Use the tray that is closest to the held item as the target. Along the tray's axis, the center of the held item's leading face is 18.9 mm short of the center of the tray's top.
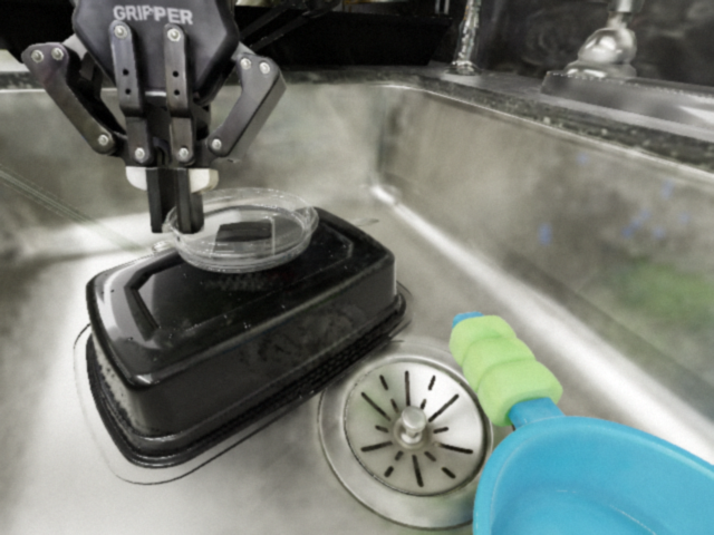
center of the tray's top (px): (253, 262)

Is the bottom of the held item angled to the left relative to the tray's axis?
yes

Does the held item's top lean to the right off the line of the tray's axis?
yes
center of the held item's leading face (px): (247, 238)
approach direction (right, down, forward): [-0.04, 0.81, 0.58]

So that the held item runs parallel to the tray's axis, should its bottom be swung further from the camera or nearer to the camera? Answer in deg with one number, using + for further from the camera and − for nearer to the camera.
2.4

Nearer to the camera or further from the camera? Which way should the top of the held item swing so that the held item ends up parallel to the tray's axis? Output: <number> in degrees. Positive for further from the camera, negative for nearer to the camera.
-2.4
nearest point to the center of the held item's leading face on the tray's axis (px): (249, 238)
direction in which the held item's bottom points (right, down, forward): [-0.06, 0.84, 0.54]
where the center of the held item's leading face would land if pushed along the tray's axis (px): (251, 263)
